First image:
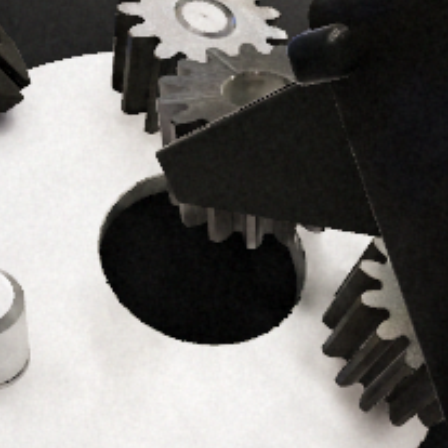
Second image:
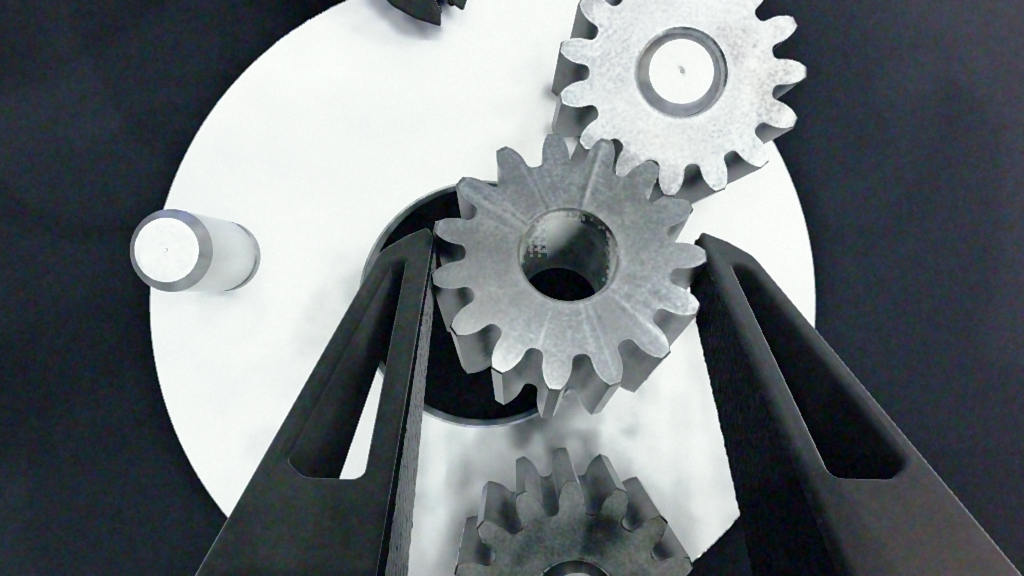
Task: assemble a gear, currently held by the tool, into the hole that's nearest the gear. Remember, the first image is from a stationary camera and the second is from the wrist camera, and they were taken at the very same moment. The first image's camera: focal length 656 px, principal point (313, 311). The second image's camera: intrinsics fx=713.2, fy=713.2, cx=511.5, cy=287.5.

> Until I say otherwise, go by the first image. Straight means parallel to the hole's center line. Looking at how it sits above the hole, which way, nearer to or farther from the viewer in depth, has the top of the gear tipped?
Away from the viewer
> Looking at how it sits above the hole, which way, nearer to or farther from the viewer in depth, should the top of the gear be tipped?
Toward the viewer
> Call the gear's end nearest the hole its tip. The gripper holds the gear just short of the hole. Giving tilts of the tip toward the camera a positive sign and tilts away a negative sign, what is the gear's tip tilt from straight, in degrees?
+8.9°
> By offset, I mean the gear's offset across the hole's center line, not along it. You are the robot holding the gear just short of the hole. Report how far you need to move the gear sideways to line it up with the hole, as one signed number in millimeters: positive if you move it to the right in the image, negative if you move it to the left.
-6.6 mm
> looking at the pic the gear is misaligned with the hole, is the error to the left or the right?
to the right
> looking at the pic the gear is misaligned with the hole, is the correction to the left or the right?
to the left
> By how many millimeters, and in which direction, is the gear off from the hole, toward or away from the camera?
13.3 mm away from the camera
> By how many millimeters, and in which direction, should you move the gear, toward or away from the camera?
13.3 mm toward the camera
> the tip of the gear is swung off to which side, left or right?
right
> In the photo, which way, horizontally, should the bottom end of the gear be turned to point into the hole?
Left
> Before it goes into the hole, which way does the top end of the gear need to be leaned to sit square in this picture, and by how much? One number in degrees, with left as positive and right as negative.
-16.9°
